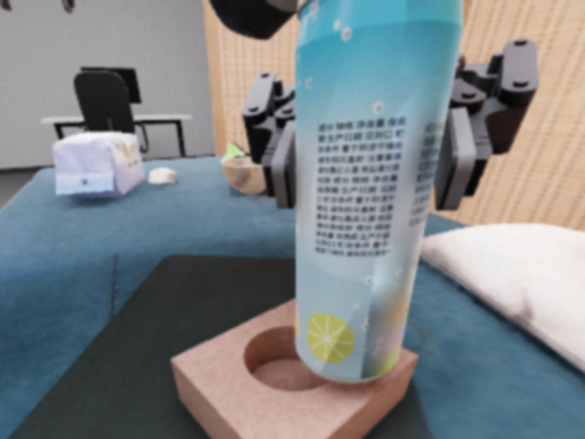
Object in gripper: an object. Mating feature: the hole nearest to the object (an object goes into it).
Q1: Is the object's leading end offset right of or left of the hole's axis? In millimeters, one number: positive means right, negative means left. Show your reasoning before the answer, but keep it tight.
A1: Bottom at (344, 355), hole at (291, 354)
Gap along the axis ≈ 4.4 mm
Pushed straight in, it lands at (343, 361)
Its miss has a component of 52.1 px right
Scale that way ≈ 1.74 px/mm
Offset = 52.1 / 1.74 = 29.9 mm
Answer: +29.9
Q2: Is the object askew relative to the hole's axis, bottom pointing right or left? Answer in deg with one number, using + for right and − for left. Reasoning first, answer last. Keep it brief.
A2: Bottom at (344, 355)
50 mm back along its center line: (351, 273)
If it were straight, that would be at (359, 276)
The difference has a component of 8.0 px left
At about 2.15 px/mm, that's 8.0 / 2.15 = 3.7 mm
Its rear end leans asin(3.7 / 50) = 4° that way, so its bottom points right
Answer: +4
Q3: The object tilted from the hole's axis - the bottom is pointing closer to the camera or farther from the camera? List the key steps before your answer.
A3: Bottom at (344, 355)
50 mm back along its center line: (351, 273)
If it were straight, that would be at (359, 276)
The difference has a component of 3.4 px farther from the camera
At about 0.93 px/mm, that's 3.4 / 0.93 = 3.7 mm
Its rear end leans asin(3.7 / 50) = 4° that way, so its bottom points closer to the camera
Answer: Closer
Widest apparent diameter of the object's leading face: 89 px
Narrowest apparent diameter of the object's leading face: 52 px
